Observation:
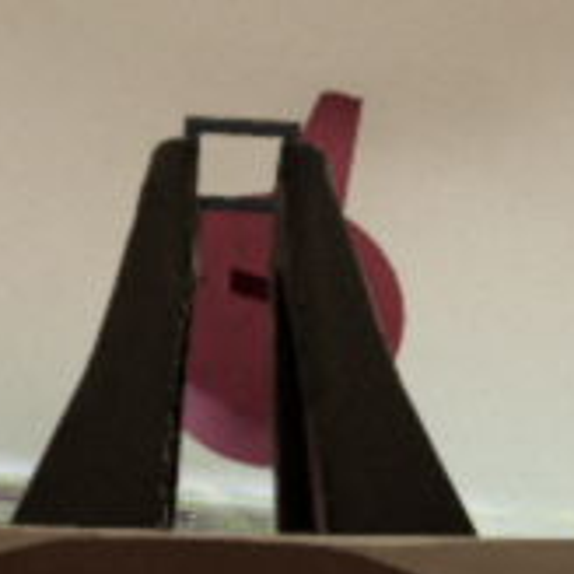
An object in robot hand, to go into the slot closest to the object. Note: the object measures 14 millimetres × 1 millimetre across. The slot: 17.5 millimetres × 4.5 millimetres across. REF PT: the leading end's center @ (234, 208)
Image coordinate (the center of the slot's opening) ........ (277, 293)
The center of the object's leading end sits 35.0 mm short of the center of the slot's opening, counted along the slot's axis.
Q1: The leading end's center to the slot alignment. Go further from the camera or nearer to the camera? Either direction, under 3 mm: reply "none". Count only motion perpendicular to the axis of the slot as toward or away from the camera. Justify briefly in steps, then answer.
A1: Leading end at (234, 208), slot at (277, 293)
Gap along the axis ≈ 35.0 mm
Pushed straight in, it lands at (220, 348)
Its miss has a component of 62.2 px nearer to the camera
Scale that way ≈ 5.54 px/mm
Offset = 62.2 / 5.54 = 11.2 mm
Answer: further
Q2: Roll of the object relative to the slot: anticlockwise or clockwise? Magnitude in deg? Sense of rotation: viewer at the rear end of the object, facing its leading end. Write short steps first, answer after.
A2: Across its leading end, its midline runs from (181, 205) to (286, 211)
Matched to the slot, that would run from (184, 193) to (284, 224)
So it's rolled about 17° anticlockwise
Answer: 17° anticlockwise
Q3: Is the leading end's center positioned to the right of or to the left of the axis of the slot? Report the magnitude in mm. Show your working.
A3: Leading end at (234, 208), slot at (277, 293)
Gap along the axis ≈ 35.0 mm
Pushed straight in, it lands at (220, 348)
Its miss has a component of 49.4 px to the left
Scale that way ≈ 6.23 px/mm
Offset = 49.4 / 6.23 = 7.9 mm
Answer: 7.9 mm left
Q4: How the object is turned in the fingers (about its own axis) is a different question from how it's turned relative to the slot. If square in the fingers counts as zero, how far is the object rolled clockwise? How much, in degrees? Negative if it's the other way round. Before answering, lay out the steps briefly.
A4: Across its leading end, its midline runs from (181, 205) to (286, 211)
Square in the fingers, that would run from (181, 206) to (286, 210)
So it's rolled about 1° clockwise
Answer: 1
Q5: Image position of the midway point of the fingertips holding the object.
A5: (237, 162)
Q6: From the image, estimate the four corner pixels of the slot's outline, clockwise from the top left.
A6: (230, 267), (331, 298), (325, 321), (222, 289)
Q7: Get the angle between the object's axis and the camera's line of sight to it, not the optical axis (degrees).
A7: 32
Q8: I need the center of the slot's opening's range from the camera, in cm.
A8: 16.8 cm
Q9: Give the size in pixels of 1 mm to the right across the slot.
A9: 6.1
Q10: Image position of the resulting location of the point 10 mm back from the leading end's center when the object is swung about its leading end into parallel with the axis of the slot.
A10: (238, 159)
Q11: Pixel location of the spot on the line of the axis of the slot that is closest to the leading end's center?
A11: (299, 153)
